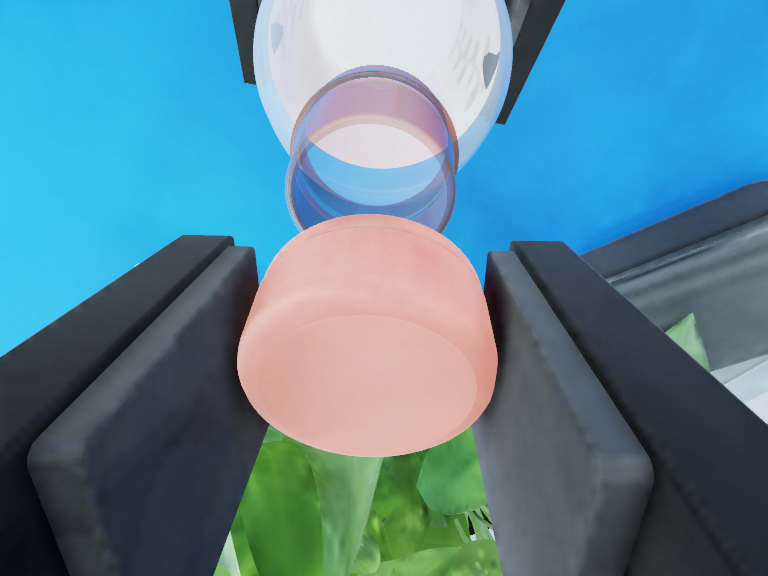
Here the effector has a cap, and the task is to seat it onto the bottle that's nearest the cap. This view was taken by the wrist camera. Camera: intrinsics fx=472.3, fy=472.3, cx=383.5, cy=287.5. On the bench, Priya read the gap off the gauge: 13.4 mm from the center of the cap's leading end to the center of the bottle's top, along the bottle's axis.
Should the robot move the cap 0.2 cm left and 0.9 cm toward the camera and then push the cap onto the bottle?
Yes. It's already straight, so go ahead.
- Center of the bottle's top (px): (370, 199)
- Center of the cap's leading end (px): (372, 305)
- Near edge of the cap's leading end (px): (381, 211)
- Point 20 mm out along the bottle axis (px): (362, 282)
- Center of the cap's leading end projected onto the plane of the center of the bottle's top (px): (376, 251)
